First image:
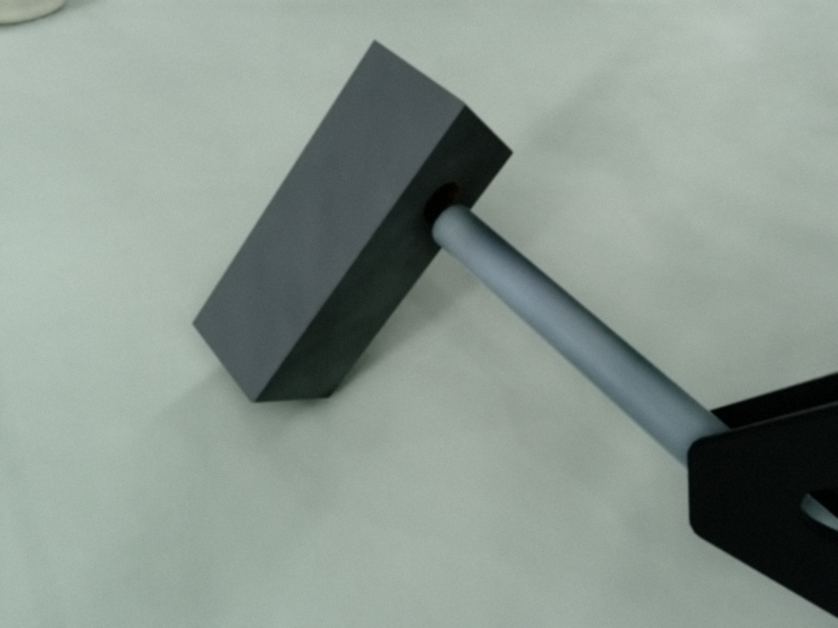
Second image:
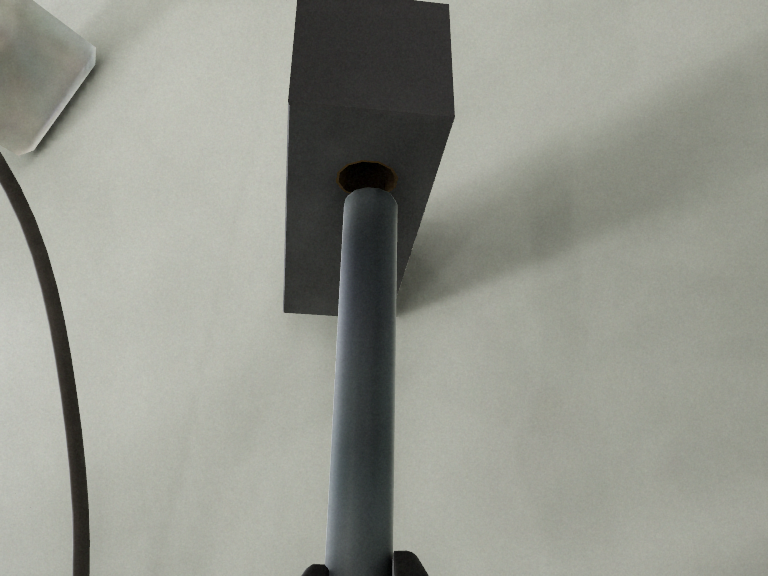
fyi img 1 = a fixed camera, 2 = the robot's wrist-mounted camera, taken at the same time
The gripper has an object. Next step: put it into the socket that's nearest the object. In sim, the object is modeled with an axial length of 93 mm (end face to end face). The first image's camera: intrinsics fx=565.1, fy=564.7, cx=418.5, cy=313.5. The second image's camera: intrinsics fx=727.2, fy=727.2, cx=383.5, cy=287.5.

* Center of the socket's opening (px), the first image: [442, 203]
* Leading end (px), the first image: [446, 220]
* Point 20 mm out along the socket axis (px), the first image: [508, 258]
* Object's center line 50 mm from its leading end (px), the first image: [631, 381]
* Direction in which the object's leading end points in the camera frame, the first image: [-0.63, -0.64, 0.43]
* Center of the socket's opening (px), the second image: [367, 179]
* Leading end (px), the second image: [370, 199]
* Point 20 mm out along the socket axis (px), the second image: [365, 274]
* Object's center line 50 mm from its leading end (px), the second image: [361, 470]
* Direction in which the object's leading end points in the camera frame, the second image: [0.02, -0.89, 0.46]
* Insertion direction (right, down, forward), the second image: [0.01, -0.88, 0.47]
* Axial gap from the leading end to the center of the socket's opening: 2.8 mm
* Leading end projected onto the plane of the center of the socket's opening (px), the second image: [371, 187]
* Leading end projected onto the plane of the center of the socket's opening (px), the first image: [438, 213]
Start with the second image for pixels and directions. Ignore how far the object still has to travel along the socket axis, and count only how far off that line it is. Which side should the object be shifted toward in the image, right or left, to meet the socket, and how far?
Left, 0.8 mm
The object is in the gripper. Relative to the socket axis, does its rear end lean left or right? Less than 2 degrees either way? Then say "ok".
ok
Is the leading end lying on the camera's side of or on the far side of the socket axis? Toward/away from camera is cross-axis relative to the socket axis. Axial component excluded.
Far side
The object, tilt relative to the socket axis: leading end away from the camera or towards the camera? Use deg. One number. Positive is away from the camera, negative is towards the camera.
-1
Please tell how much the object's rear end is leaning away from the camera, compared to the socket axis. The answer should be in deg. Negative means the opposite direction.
1
